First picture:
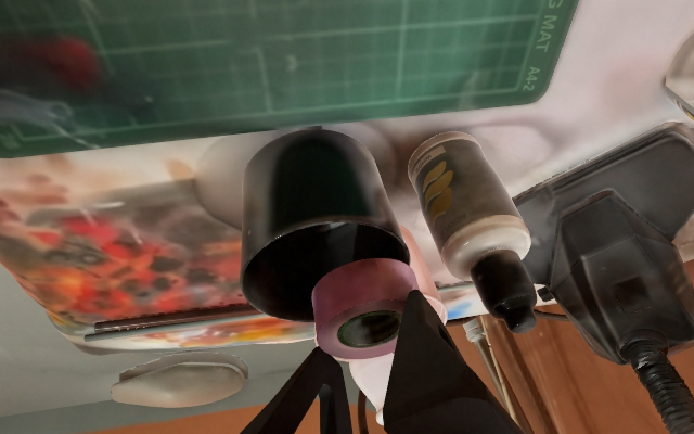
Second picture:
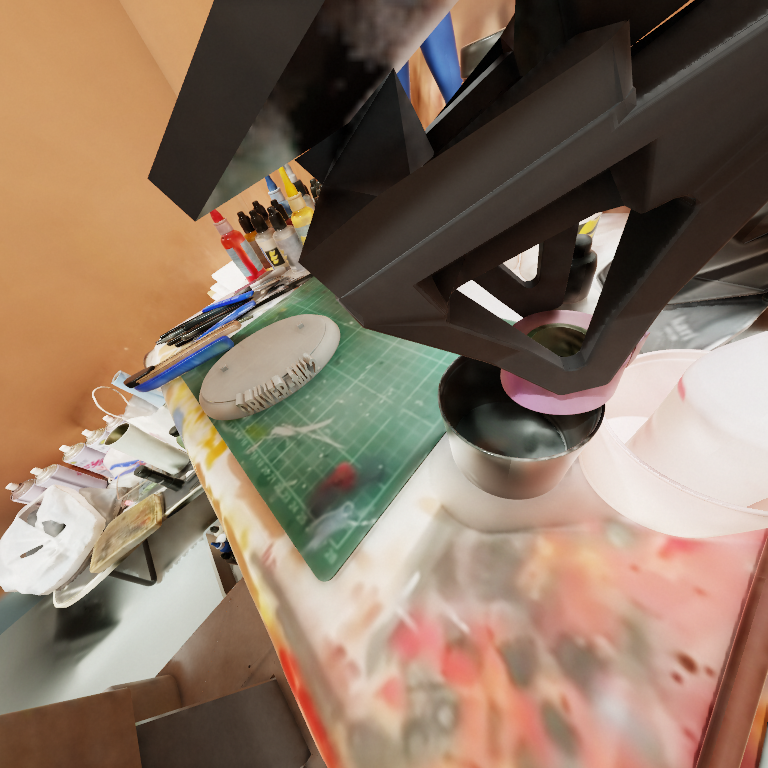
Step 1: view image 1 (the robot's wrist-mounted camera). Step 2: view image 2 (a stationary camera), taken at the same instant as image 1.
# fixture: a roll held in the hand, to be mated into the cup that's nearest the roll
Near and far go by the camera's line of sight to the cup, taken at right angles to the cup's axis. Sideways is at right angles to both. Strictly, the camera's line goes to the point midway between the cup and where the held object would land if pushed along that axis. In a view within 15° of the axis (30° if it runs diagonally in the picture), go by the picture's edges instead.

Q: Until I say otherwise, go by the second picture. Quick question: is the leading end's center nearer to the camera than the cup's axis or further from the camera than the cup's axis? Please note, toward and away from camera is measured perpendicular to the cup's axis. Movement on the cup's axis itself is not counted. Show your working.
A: The second picture: leading end at (552, 374), cup at (512, 390)
The first picture: leading end at (364, 290), cup at (327, 278)
Let g be the gap along the axis, d the offset away from the second picture's camera, and s the offset to the right in the second picture
s ≈ 13.9 mm
In the second picture it looks 8.5 mm out along the axis: 0.61 g + 0.79 d - 0.07 s = 8.5
In the first picture it looks 7.5 mm out along the axis: 0.83 g - 0.12 d + 0.55 s = 7.5
Solving: g = 1.4 mm, d = 10.9 mm
Final answer: Further

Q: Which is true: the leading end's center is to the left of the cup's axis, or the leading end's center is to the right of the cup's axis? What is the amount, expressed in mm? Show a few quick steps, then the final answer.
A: Leading end at (552, 374), cup at (512, 390)
Gap along the axis ≈ 1.4 mm
Pushed straight in, it lands at (552, 377)
Its miss has a component of 36.4 px to the right
Scale that way ≈ 2.62 px/mm
Offset = 36.4 / 2.62 = 13.9 mm
Final answer: Right, 13.9 mm

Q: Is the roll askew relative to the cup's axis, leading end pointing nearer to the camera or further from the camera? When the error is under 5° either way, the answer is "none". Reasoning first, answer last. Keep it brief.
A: Leading end at (552, 374)
10 mm back along its center line: (556, 358)
If it were straight, that would be at (557, 358)
The difference has a component of 0.2 px further from the camera
At about 1.79 px/mm, that's 0.2 / 1.79 = 0.1 mm
Its tail end leans asin(0.1 / 10) = 1° that way, so its leading end points nearer to the camera
Final answer: none

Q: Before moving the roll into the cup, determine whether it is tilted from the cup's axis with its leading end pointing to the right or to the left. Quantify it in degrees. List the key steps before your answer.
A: Leading end at (552, 374)
10 mm back along its center line: (556, 358)
If it were straight, that would be at (557, 358)
The difference has a component of 1.0 px to the left
At about 2.93 px/mm, that's 1.0 / 2.93 = 0.3 mm
Its tail end leans asin(0.3 / 10) = 2° that way, so its leading end points to the right
Final answer: Right, 2°
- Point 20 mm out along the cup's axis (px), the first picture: (335, 324)
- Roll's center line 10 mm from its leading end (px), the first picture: (369, 312)
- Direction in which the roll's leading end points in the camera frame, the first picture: [-0.17, -0.71, 0.68]
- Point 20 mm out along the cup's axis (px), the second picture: (516, 358)
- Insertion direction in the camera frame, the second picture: [0.28, 0.63, 0.73]
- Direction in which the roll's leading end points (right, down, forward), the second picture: [0.30, 0.64, 0.71]
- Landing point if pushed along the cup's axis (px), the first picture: (363, 287)
